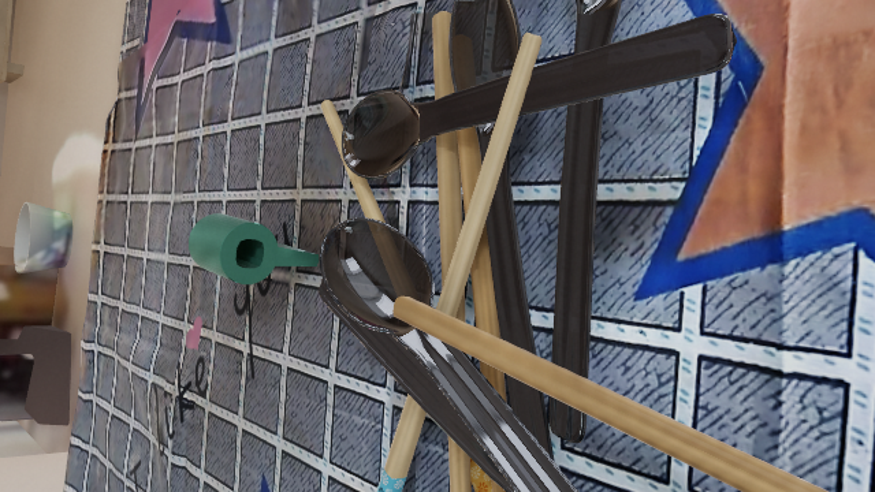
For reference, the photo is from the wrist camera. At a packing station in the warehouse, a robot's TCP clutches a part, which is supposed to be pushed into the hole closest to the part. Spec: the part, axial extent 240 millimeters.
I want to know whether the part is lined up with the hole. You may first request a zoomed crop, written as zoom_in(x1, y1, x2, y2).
zoom_in(160, 60, 490, 390)
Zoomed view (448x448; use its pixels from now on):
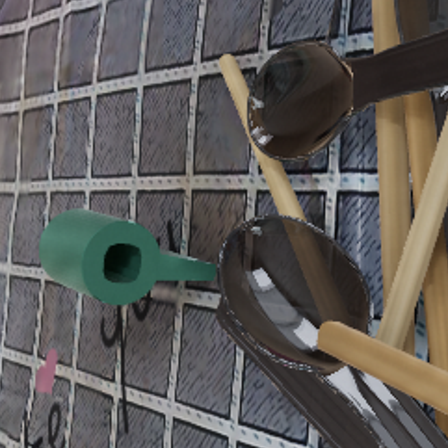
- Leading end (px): [328, 335]
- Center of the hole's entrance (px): [122, 263]
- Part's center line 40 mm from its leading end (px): [430, 384]
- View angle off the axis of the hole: 26 degrees
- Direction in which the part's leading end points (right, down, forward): [-0.57, -0.20, 0.80]
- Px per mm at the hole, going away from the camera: 2.9
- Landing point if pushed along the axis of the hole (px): [129, 266]
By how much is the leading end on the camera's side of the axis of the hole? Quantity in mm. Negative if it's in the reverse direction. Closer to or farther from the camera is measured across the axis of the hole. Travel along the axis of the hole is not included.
-2.7
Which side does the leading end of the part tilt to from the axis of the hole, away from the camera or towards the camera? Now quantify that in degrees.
Away, 1 degree
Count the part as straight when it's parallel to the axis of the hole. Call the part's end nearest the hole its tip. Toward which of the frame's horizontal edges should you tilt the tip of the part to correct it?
Toward the bottom edge
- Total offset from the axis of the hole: 2.7 mm
